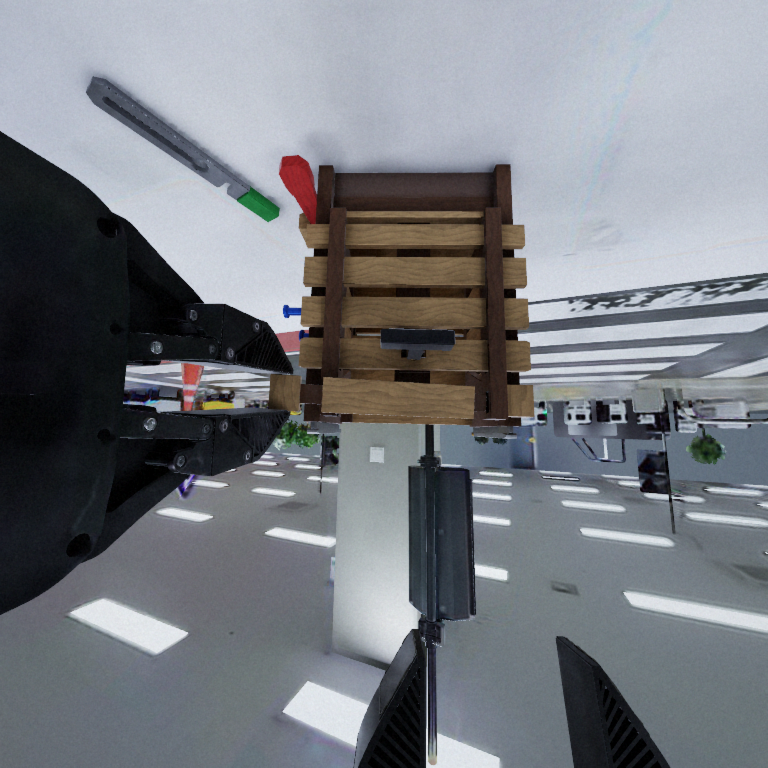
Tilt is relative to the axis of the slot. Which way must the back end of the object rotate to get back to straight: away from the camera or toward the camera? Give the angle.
Away from the camera, 12°
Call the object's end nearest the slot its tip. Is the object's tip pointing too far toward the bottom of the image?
Yes
